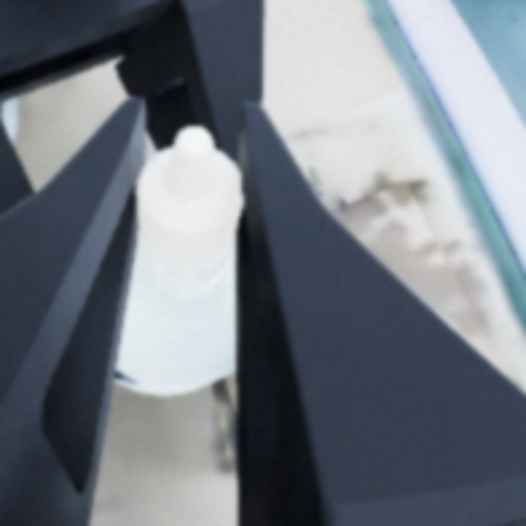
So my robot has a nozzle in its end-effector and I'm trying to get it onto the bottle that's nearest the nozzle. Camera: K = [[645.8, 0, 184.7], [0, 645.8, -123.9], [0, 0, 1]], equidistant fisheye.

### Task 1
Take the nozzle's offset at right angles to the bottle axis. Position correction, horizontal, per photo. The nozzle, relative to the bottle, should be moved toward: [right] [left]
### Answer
Right
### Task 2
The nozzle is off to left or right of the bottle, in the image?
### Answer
Left
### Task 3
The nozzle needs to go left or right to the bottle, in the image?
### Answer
Right
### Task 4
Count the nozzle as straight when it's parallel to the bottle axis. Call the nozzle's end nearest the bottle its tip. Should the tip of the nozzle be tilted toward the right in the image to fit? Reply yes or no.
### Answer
no
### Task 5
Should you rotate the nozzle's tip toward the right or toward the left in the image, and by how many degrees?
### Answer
Toward the left, 5.8°
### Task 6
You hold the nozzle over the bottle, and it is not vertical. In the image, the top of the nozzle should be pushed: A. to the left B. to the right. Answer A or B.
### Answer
B
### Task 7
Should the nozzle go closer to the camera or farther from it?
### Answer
Closer
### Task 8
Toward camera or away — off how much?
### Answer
2.4 mm away from the camera.
